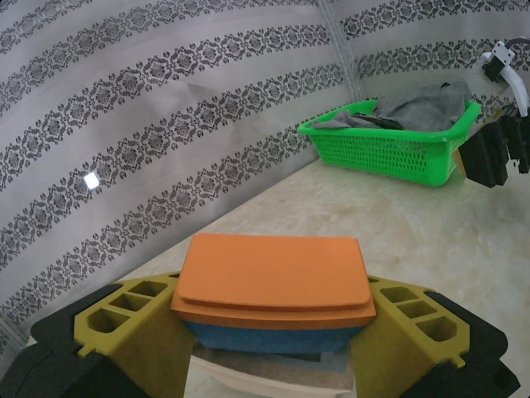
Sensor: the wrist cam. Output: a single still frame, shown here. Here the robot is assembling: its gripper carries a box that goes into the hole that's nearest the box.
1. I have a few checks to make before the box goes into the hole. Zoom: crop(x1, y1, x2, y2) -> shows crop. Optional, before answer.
crop(160, 168, 390, 398)
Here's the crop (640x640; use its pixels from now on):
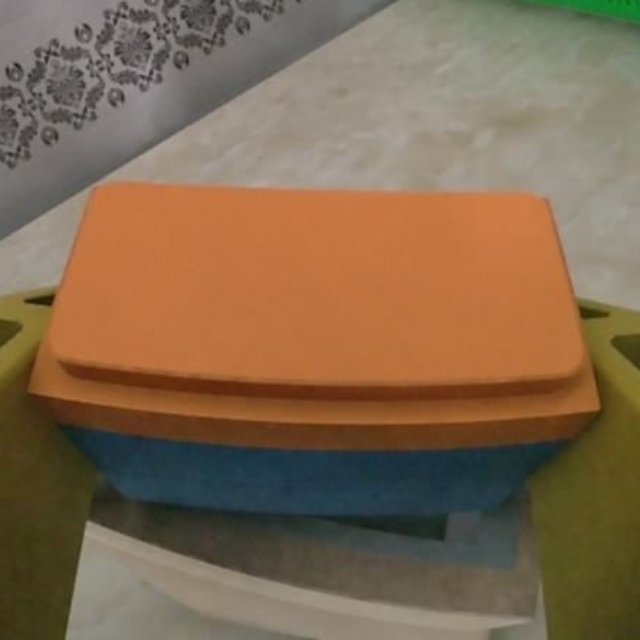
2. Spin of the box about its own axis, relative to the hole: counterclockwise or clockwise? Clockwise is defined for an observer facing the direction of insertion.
Counterclockwise
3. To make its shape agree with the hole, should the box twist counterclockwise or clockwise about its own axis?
Clockwise
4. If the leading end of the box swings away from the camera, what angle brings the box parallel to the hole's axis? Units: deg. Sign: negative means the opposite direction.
0
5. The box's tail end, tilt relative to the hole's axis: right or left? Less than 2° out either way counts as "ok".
ok
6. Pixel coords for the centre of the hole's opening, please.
(311, 424)
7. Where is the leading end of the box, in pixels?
(311, 431)
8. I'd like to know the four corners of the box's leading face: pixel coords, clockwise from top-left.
(152, 345), (477, 354), (493, 509), (123, 497)
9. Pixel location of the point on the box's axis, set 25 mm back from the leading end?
(314, 376)
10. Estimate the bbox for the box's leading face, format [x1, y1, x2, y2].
[123, 345, 493, 509]
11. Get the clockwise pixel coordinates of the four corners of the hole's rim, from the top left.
(175, 305), (497, 373), (475, 545), (109, 457)
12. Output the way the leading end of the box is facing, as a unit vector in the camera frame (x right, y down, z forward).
[0.01, 0.77, 0.63]
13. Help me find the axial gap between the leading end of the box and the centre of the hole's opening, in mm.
4.4
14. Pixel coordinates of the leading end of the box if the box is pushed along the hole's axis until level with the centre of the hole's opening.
(310, 439)
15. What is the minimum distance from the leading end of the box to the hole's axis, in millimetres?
3.1
